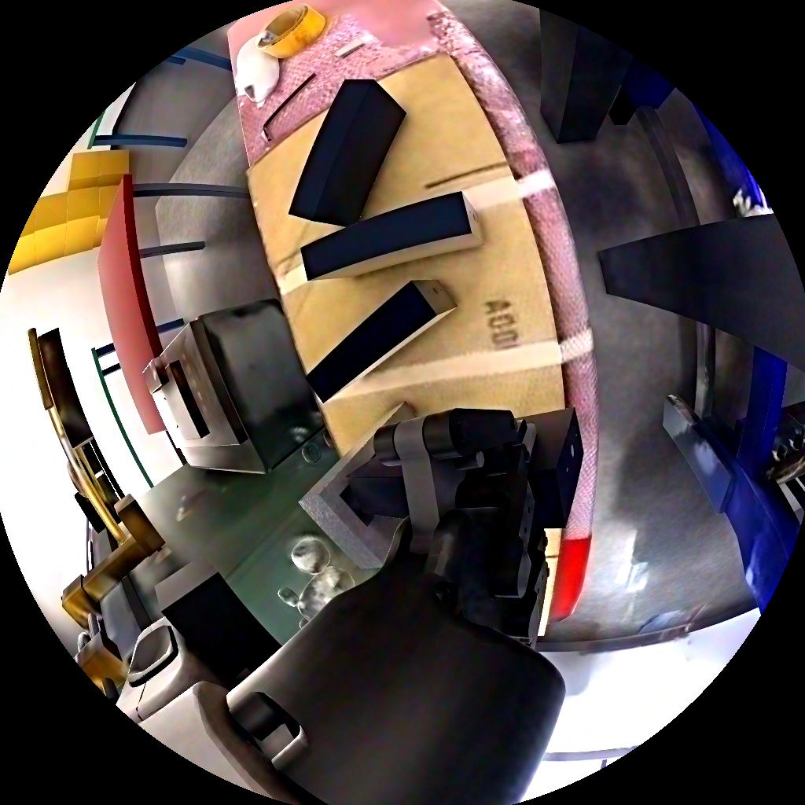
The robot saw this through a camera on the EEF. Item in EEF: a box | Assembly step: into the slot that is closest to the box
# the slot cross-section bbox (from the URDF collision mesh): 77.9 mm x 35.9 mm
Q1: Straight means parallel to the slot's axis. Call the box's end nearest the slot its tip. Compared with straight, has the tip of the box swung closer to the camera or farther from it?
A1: farther

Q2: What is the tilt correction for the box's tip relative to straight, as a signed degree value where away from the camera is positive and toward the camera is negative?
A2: -8°

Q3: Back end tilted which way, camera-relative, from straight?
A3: Toward the camera.

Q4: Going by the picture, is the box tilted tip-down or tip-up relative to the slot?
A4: tip-up

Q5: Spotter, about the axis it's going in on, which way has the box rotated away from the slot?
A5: Clockwise

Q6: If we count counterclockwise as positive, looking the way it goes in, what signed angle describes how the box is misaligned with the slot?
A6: -9°

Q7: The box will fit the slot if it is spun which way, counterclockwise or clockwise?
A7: counterclockwise

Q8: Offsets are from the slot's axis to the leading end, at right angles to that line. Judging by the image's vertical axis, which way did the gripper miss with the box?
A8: Up

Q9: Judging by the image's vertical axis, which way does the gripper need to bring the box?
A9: Down
